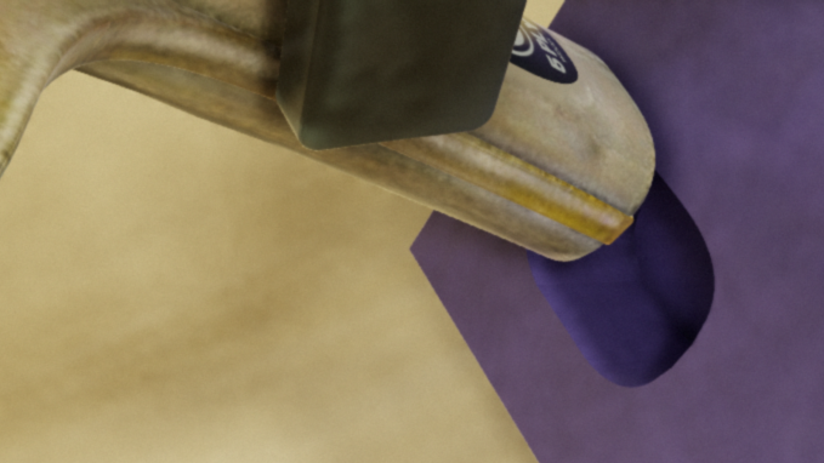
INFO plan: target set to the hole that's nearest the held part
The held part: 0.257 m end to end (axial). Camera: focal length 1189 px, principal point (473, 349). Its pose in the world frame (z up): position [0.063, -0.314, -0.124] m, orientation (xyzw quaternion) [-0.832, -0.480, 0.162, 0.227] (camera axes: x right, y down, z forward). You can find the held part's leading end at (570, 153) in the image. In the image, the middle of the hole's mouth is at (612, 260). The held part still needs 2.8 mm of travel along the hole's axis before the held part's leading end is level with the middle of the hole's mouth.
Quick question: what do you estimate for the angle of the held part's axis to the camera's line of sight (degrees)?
41°
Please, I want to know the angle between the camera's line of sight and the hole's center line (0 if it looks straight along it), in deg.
42°
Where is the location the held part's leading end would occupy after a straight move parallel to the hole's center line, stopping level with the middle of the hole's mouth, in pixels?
(583, 154)
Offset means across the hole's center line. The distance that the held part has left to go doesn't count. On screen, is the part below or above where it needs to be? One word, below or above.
above
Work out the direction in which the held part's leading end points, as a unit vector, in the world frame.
[0.08, 0.66, -0.75]
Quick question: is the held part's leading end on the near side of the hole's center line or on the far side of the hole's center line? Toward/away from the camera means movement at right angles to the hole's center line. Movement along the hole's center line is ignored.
far side
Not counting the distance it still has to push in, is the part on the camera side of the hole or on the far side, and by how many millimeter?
On the far side, 6 mm.
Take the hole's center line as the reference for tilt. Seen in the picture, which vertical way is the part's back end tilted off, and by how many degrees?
Up, 14°
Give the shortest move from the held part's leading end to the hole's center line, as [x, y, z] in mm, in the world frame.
[14.9, -4.2, -6.2]
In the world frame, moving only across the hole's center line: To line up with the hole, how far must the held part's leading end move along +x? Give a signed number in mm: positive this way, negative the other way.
15
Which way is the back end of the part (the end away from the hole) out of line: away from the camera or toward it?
Toward it
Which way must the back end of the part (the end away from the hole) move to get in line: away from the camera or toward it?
Away from the camera
